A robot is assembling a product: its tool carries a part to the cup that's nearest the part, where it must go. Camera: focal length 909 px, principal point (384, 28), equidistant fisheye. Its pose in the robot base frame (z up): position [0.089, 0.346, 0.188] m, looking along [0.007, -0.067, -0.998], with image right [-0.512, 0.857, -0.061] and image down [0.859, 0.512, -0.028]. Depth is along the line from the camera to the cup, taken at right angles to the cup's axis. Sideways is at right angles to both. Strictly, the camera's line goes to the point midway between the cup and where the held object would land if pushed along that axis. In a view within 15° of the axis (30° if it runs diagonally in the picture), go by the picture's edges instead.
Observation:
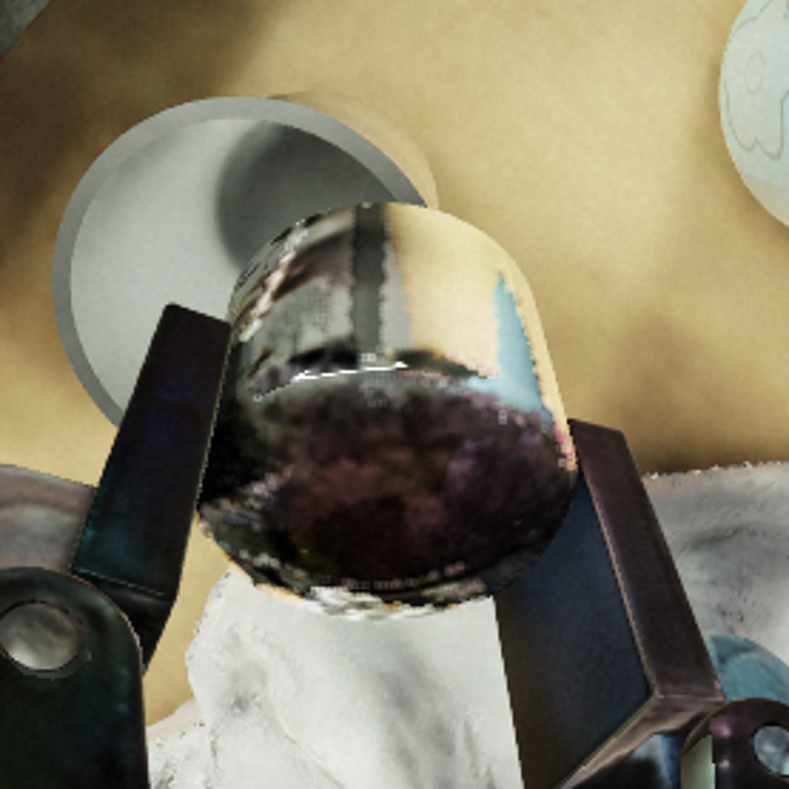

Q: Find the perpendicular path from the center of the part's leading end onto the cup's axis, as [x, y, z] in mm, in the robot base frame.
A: [10.4, -16.9, 0.0]
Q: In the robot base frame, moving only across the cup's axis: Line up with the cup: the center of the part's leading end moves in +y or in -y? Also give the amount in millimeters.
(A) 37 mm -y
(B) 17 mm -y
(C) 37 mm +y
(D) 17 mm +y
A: B
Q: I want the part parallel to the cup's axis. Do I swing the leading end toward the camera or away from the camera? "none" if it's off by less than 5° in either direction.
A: Away
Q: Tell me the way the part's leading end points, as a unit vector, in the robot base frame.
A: [-0.23, -0.20, -0.95]
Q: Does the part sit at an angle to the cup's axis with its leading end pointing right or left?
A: Left
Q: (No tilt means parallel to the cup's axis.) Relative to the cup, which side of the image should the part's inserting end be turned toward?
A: Right
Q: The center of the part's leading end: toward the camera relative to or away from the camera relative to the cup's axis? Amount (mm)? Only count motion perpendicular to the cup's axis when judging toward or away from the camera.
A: 9 mm toward
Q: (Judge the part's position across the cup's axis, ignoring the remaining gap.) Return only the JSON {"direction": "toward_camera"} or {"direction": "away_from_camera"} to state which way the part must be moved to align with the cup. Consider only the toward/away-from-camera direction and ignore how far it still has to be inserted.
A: {"direction": "away_from_camera"}
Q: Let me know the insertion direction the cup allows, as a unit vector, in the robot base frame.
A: [0.00, 0.00, -1.00]
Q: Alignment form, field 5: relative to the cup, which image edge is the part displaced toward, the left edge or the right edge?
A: Right edge
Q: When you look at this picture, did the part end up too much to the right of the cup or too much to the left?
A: right
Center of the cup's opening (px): (244, 303)
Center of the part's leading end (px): (382, 337)
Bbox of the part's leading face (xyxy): [228, 199, 537, 450]
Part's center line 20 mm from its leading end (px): (380, 445)
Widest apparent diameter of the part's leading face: 310 px
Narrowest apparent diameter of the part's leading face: 250 px
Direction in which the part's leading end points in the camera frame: [0.00, -0.27, 0.96]
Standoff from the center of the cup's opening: 14 mm
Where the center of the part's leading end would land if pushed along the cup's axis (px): (388, 306)
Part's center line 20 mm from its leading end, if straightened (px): (369, 396)
